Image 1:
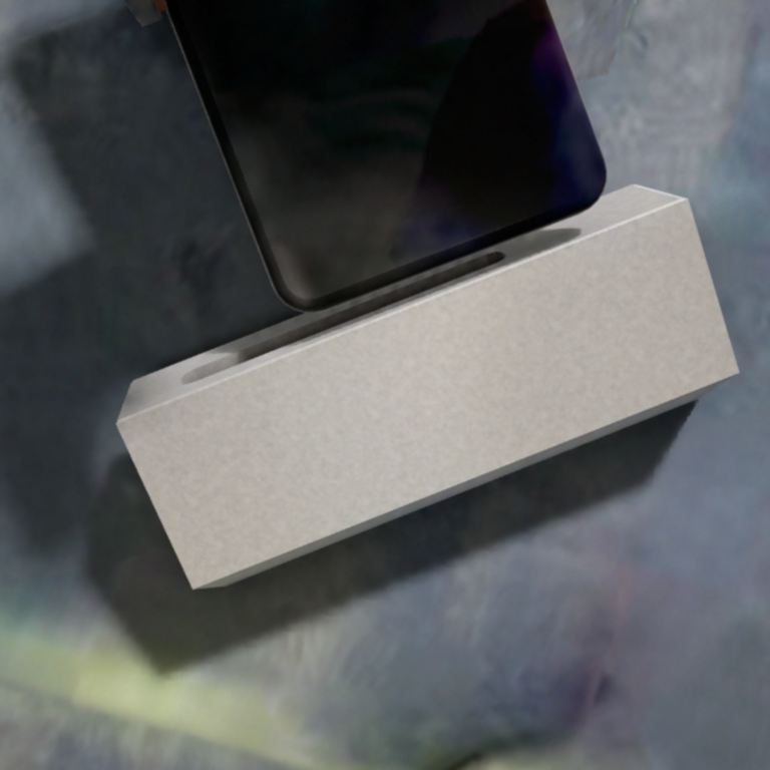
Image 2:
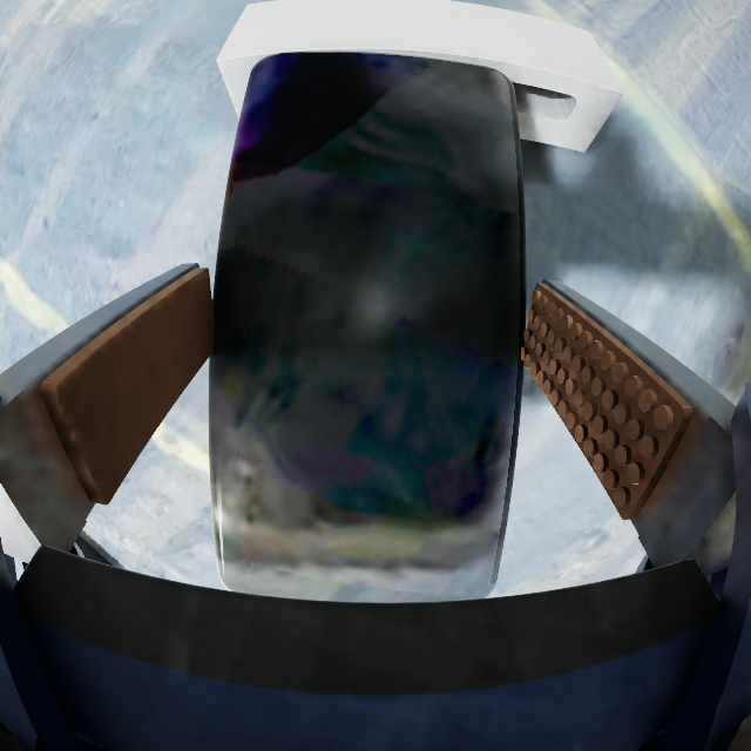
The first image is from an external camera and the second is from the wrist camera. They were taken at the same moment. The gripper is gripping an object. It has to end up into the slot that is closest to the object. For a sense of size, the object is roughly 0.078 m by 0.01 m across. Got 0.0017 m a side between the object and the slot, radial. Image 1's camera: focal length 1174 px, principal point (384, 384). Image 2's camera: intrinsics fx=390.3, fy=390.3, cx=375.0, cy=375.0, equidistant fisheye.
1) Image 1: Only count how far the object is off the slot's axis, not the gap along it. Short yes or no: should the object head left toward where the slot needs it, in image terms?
Yes
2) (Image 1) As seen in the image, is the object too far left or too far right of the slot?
Too far right
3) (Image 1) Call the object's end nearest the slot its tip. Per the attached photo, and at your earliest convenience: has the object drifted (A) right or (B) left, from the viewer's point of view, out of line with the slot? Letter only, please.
A
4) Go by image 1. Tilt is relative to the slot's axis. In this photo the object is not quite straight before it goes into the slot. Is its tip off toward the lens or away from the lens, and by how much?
Toward the lens, 13°
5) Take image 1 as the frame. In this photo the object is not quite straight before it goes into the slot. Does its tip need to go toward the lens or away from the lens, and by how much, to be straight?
Away from the lens, 13°
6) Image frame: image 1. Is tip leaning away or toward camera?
toward
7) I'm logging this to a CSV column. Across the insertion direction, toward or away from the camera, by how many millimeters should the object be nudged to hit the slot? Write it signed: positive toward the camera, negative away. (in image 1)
-12.6
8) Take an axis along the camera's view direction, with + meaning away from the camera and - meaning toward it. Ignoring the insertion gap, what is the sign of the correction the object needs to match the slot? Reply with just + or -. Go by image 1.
+
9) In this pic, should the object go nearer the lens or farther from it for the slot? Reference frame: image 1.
Farther
